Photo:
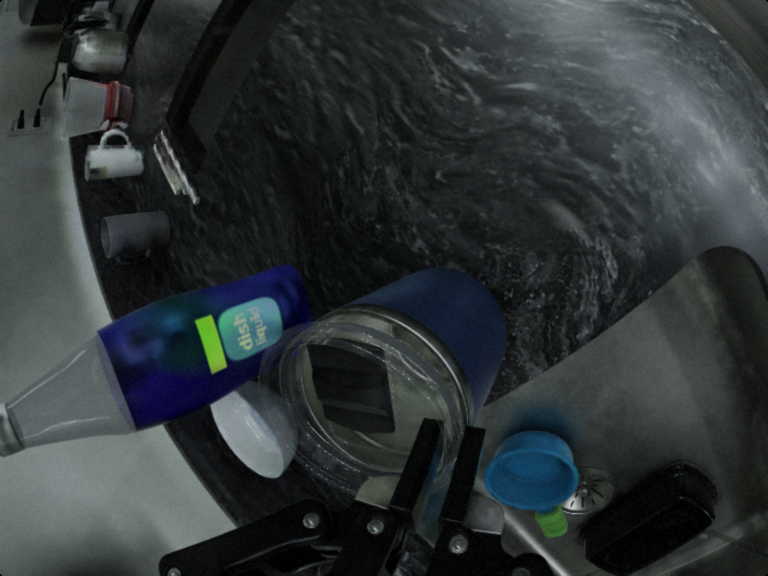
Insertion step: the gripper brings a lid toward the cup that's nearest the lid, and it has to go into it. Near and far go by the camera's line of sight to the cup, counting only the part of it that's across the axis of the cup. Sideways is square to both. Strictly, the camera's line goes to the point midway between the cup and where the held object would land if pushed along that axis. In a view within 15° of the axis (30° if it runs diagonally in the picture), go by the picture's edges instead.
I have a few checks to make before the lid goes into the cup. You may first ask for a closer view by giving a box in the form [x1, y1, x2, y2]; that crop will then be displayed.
[270, 200, 560, 490]
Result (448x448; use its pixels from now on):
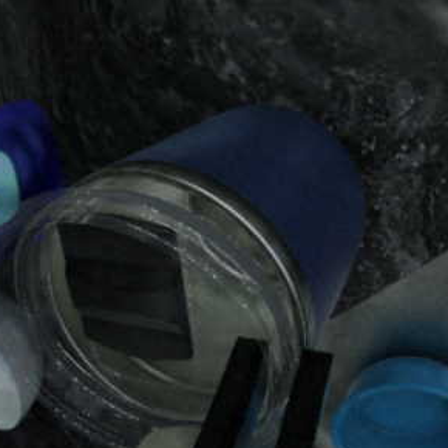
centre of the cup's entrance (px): [155, 316]
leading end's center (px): [147, 318]
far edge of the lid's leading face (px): [87, 373]
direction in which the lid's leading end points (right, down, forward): [0.38, -0.32, 0.87]
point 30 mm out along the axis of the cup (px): [93, 374]
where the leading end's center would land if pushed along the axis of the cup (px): [159, 306]
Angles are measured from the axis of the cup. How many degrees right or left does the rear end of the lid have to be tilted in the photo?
8° left.
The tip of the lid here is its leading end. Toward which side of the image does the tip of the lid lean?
Left
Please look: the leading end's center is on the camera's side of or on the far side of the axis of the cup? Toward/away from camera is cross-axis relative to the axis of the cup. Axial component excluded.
camera's side
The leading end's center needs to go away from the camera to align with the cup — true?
yes
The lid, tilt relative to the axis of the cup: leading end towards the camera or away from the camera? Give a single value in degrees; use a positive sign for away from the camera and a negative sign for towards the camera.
0
